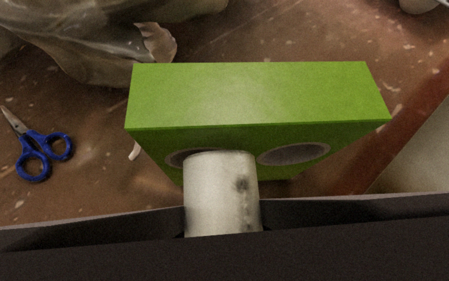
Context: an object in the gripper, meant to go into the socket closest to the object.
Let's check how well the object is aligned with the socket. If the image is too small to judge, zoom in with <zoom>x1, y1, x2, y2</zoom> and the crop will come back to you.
<zoom>140, 70, 330, 260</zoom>
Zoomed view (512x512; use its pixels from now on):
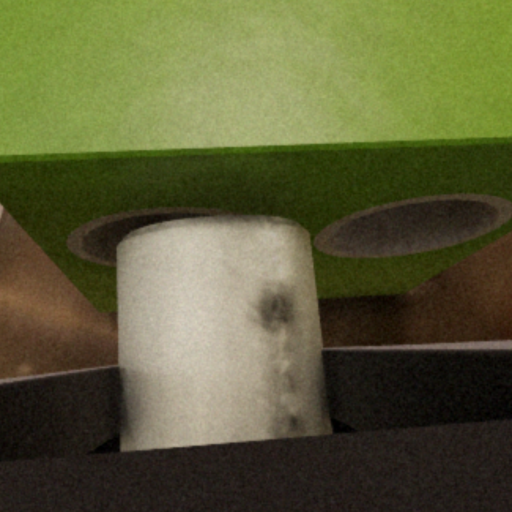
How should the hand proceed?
Tilt the object's back end 8° toward the camera, pivoting on its leading end. Shift the object 8 mm left and 14 mm away from the camera. Then push it straight in.
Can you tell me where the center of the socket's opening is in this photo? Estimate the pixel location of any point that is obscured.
[170, 243]
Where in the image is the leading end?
[213, 234]
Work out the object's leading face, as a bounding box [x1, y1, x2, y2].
[117, 212, 307, 250]
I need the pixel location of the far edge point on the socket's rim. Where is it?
[174, 266]
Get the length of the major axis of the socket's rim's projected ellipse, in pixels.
173 px
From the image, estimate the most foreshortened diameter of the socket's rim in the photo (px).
53 px
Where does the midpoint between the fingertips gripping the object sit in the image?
[225, 392]
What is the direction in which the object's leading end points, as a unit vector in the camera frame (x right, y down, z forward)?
[-0.07, -0.96, 0.26]
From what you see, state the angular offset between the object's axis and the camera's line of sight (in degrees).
79°
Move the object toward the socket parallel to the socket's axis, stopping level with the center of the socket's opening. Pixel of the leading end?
[212, 218]
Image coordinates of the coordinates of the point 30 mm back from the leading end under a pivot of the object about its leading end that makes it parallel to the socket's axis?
[225, 417]
